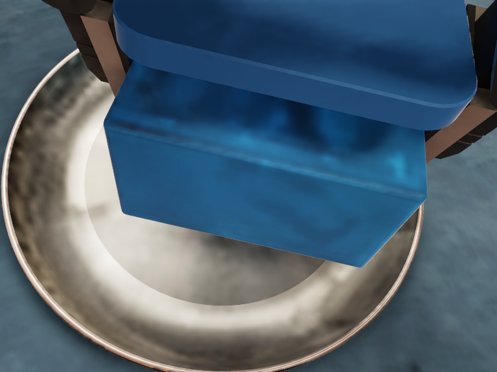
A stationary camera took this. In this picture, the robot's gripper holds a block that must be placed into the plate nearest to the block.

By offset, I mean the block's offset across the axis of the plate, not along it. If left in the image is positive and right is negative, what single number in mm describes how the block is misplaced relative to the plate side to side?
-10.9 mm

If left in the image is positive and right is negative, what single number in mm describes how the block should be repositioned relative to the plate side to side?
+10.9 mm

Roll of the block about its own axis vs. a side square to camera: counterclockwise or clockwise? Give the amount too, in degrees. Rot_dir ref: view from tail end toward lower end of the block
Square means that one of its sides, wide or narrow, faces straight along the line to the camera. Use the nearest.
Counterclockwise, 2 deg

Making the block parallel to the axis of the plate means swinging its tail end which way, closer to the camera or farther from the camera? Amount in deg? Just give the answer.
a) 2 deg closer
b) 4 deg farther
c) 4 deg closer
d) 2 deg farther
c

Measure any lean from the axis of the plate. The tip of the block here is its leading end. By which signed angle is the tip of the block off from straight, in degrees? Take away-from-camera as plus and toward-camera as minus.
-4°

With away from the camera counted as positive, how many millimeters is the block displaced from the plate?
-6.6 mm

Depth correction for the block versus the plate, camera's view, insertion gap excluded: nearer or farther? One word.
farther
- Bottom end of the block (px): [262, 147]
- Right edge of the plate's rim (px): [419, 196]
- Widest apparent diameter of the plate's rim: 412 px
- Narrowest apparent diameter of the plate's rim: 354 px
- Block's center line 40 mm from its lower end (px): [293, 33]
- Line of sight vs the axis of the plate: 32 deg
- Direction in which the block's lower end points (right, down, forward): [-0.13, 0.53, 0.83]
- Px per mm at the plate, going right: 3.0
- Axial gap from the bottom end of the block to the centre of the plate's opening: 18.8 mm
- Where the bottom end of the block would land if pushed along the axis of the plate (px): [253, 178]
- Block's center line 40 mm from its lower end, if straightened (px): [292, 43]
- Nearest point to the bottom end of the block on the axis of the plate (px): [230, 120]
